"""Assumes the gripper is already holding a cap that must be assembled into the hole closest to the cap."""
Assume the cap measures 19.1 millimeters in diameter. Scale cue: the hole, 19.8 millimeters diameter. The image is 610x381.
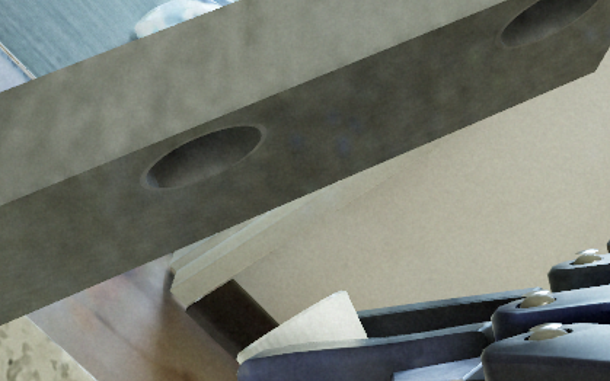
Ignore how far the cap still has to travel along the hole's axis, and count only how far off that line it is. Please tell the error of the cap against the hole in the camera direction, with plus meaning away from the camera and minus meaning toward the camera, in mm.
-2 mm
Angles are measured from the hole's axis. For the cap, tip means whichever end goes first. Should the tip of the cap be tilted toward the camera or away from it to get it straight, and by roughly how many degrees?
Away from the camera, 8°
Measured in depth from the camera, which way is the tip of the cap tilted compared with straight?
Toward the camera
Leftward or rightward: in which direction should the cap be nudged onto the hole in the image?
Leftward
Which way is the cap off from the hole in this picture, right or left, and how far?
Right, 2 mm
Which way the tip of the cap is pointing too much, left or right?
It points too much to the left.
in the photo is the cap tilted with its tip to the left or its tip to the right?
left
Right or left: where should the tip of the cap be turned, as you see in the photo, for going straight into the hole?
right
